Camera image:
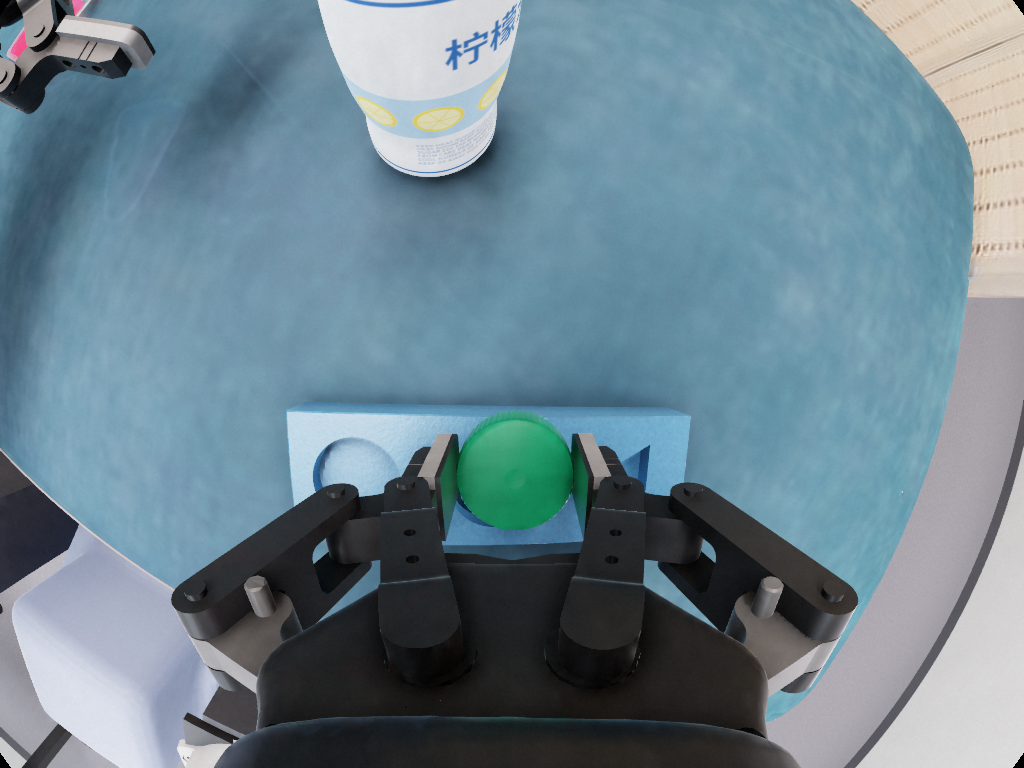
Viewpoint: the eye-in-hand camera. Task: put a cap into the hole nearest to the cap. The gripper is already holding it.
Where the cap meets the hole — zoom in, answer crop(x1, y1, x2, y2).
crop(370, 310, 640, 580)
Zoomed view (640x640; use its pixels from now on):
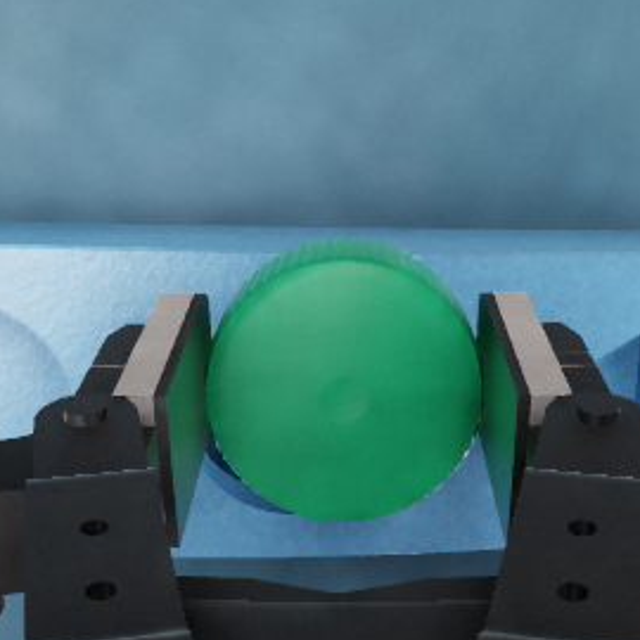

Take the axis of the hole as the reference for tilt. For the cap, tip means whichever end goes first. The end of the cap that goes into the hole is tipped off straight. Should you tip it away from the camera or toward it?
toward

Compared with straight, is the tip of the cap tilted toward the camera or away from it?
The tip is tilted 3° away from the camera.
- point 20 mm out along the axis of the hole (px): (305, 451)
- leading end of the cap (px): (344, 366)
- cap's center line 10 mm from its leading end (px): (344, 384)
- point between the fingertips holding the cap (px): (343, 366)
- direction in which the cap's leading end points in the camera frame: [0.01, -0.09, 1.00]
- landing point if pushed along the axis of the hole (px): (322, 317)

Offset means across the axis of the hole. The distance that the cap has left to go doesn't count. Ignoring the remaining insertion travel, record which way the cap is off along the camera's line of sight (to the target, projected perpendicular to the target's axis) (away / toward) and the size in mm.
Toward, 17.0 mm

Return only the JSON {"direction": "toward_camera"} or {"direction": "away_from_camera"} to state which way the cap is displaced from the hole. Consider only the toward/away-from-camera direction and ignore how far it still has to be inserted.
{"direction": "toward_camera"}
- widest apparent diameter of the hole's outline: 219 px
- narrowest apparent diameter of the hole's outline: 203 px
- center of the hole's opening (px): (296, 415)
